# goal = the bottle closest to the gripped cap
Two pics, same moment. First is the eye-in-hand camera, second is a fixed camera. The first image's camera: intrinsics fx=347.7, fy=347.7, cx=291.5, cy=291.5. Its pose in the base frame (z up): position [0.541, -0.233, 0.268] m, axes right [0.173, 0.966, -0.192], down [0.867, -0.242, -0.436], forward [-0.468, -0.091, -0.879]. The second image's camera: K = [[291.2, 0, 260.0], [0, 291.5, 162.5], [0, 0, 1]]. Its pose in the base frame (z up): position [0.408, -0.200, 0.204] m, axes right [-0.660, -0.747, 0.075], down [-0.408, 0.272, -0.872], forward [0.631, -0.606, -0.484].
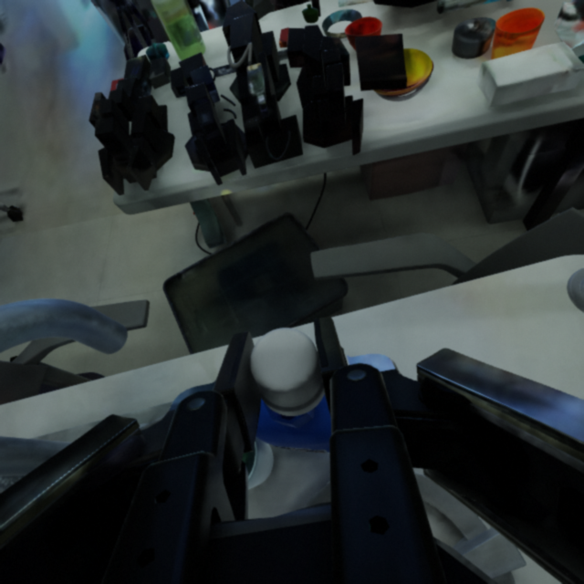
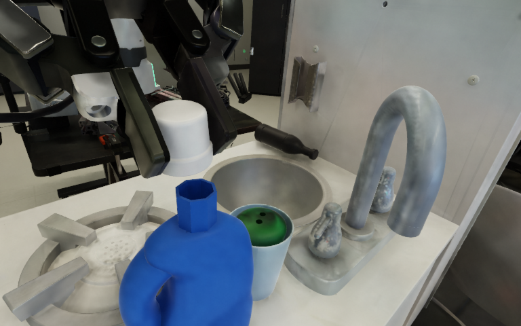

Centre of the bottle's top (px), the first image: [286, 398]
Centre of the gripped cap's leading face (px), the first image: [292, 380]
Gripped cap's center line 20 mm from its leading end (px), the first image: [284, 360]
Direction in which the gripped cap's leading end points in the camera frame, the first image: [0.13, 0.53, 0.84]
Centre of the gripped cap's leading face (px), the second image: [183, 158]
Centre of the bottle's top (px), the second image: [196, 189]
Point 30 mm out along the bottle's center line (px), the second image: [193, 132]
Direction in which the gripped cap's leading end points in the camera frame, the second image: [-0.08, 0.81, 0.58]
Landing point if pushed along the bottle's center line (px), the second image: [185, 196]
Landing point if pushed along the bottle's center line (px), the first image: [301, 390]
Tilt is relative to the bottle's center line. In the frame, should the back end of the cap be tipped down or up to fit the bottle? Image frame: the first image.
down
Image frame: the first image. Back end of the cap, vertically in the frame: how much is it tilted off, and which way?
6°, up
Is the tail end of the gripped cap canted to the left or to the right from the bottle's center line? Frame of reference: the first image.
Right
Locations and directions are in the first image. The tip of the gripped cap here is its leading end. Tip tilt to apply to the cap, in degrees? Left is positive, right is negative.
-3°
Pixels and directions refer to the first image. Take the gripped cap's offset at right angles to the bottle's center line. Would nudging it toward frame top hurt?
Yes
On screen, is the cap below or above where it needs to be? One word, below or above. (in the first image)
above
